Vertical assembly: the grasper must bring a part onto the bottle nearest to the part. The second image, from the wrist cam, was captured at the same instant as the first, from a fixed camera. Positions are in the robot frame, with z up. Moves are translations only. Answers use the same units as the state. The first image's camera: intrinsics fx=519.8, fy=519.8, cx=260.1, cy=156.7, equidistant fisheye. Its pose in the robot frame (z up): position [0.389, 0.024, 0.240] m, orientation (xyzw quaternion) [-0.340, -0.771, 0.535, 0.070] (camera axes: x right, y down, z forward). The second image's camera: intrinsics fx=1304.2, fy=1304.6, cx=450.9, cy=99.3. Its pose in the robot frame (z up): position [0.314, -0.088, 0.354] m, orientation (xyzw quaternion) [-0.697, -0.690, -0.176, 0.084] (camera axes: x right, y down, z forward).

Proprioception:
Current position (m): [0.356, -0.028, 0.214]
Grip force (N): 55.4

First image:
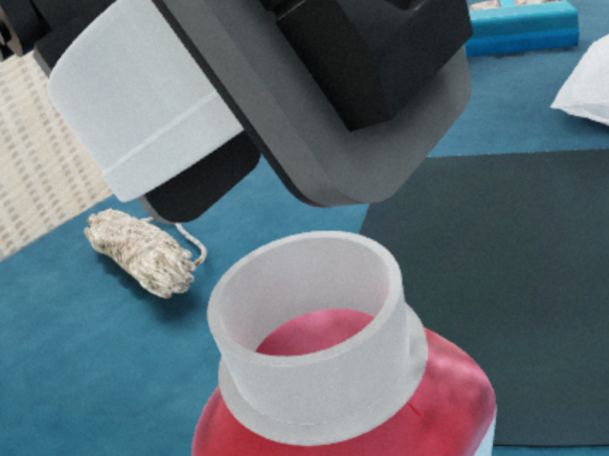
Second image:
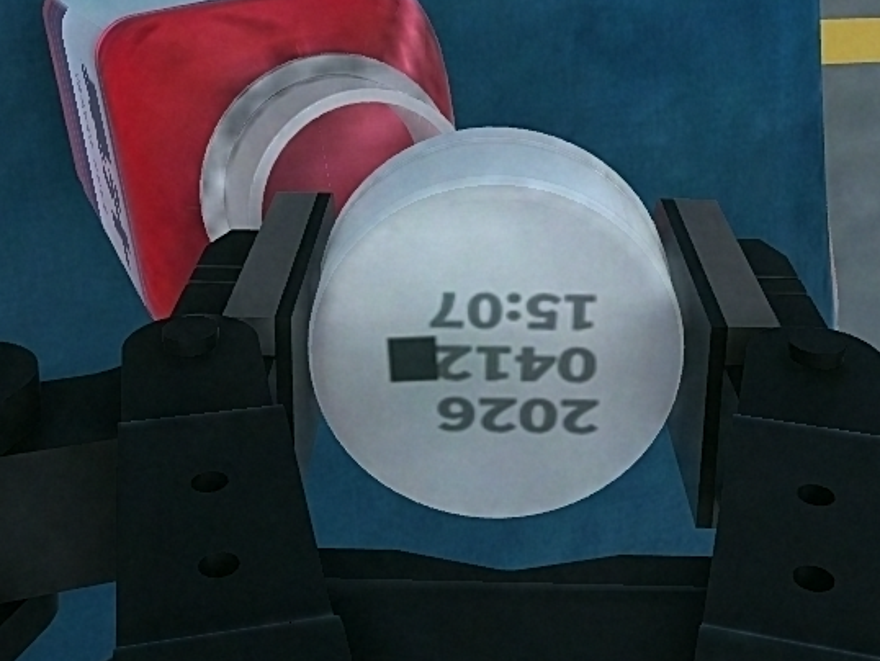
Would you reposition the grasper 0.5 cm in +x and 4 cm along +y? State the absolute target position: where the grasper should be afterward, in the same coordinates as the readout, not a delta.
[0.361, 0.012, 0.214]
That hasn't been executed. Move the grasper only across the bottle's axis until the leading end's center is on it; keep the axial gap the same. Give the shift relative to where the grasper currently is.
[-0.003, -0.004, 0.000]
